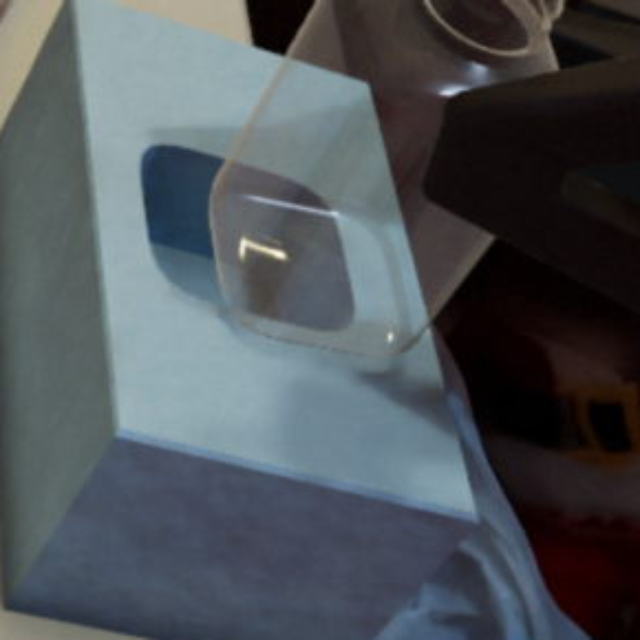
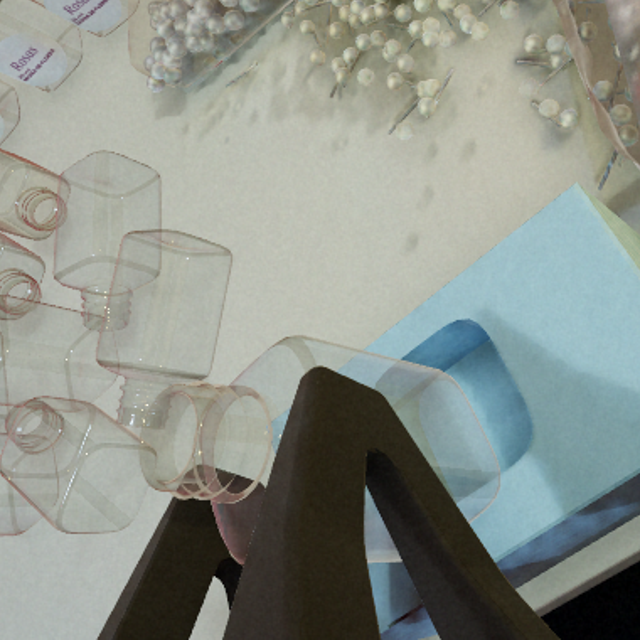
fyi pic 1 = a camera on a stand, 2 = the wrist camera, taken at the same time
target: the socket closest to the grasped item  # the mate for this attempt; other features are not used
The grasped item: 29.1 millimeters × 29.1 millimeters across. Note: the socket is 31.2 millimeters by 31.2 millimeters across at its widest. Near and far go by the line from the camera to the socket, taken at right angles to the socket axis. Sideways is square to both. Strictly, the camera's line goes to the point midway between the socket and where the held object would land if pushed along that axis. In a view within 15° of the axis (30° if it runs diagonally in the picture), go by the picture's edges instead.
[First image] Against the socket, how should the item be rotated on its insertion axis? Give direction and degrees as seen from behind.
Clockwise 2°
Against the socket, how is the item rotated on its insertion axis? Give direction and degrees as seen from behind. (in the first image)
Anticlockwise 2°
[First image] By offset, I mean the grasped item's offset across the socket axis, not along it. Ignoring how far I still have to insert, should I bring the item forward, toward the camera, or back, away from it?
I should bring it back.
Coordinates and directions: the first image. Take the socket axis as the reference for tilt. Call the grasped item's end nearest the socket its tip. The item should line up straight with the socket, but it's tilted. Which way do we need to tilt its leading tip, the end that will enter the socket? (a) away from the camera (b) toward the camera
b
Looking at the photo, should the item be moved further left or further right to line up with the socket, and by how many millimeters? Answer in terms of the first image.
Further left, 9 mm
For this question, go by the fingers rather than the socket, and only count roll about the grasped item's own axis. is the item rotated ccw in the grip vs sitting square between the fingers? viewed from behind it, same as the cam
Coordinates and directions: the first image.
yes
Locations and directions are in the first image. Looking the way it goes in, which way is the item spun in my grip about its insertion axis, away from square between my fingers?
Counterclockwise
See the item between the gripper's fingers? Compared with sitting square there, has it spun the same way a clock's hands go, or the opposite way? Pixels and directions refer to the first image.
It has spun the opposite way to a clock's hands, by 3°.
